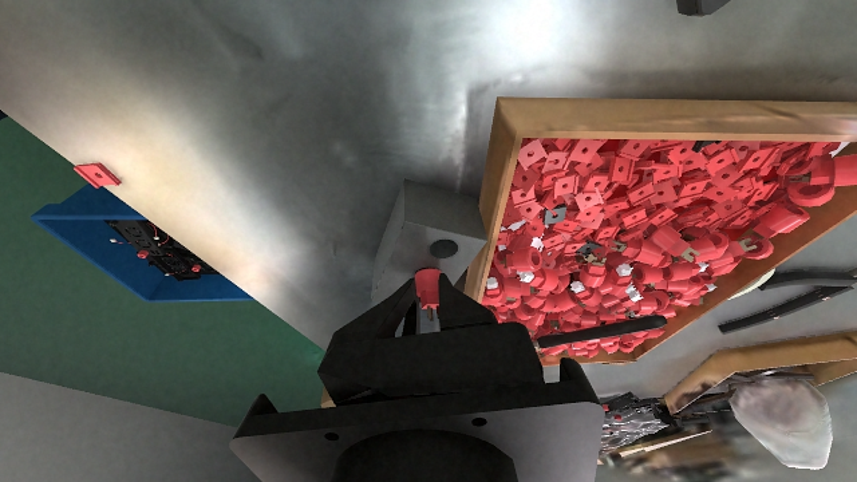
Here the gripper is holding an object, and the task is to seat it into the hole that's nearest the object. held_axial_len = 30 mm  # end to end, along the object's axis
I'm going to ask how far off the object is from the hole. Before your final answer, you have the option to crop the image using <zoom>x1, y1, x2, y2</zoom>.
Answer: <zoom>360, 210, 500, 350</zoom>
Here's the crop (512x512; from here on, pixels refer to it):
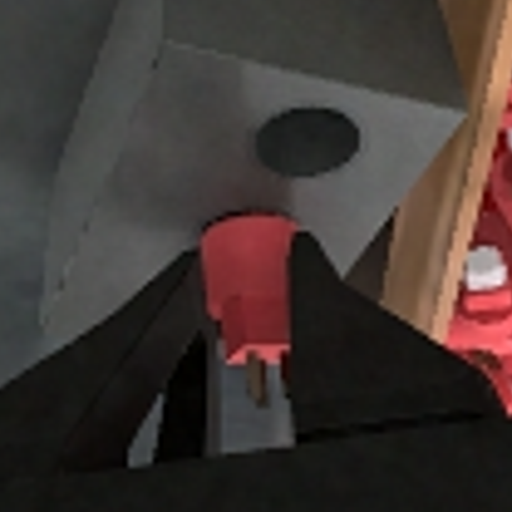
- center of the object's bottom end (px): (249, 231)
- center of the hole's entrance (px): (247, 240)
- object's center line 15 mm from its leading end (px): (259, 315)
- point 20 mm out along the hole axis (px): (253, 336)
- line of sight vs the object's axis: 69°
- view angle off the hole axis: 54°
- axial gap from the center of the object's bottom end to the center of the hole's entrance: 4 mm
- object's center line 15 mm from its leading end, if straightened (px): (254, 305)
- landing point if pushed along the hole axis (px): (248, 213)
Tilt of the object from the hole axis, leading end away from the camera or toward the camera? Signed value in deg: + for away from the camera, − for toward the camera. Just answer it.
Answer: -15
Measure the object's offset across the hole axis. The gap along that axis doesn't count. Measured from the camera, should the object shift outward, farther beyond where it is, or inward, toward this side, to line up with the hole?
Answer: Outward
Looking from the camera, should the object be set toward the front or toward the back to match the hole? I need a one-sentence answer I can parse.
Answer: It should be set toward the back.
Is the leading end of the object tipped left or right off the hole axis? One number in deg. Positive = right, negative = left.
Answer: -2
